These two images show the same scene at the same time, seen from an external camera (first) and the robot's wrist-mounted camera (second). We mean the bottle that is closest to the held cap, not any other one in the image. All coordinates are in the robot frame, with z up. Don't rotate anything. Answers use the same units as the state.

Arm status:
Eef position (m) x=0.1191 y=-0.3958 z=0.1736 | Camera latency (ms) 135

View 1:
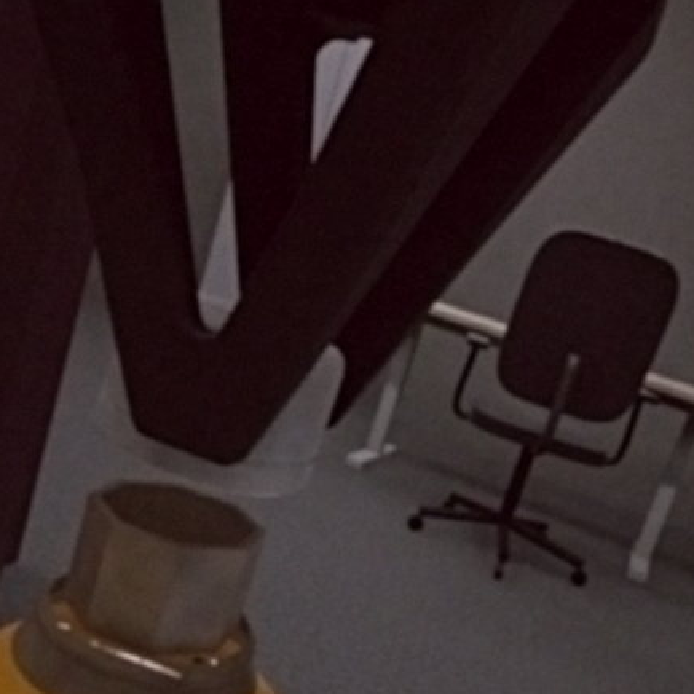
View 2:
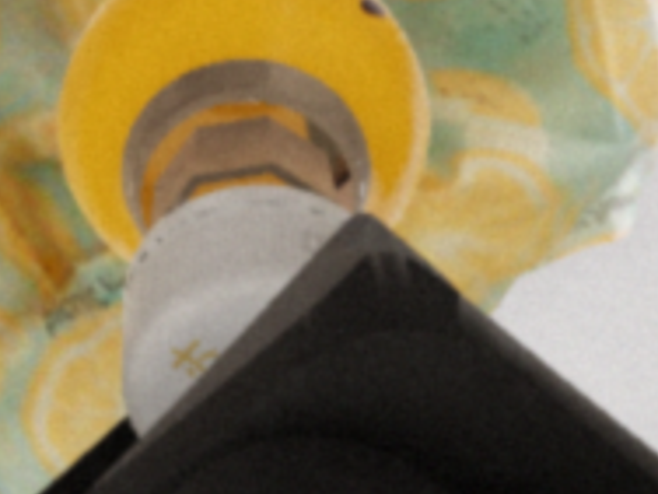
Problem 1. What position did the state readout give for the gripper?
x=0.1191 y=-0.3958 z=0.1736
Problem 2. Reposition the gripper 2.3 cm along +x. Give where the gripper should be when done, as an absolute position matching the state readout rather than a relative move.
x=0.1421 y=-0.3958 z=0.1736
